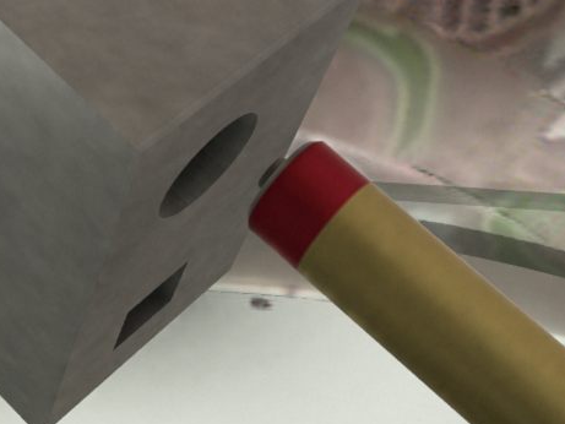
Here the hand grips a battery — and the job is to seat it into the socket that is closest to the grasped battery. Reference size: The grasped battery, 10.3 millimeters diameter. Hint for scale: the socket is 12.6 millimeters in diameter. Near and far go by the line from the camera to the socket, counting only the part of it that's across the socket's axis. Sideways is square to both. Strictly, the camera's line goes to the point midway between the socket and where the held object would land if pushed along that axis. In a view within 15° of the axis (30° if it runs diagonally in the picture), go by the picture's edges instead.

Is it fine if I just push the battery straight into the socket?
Not yet. Shift the battery 3.4 mm down in the image. Then slide it straight in.
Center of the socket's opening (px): [209, 165]
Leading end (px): [270, 171]
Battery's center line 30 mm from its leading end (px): [530, 396]
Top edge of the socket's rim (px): [256, 114]
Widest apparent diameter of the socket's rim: 140 px
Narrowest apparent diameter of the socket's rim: 33 px
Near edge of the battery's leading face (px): [263, 163]
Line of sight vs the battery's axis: 79°
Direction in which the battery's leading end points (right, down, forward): [-0.76, -0.61, 0.24]
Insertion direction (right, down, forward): [-0.74, -0.63, 0.25]
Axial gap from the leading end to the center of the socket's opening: 4.7 mm
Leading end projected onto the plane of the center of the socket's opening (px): [233, 137]
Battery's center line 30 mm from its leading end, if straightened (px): [524, 404]
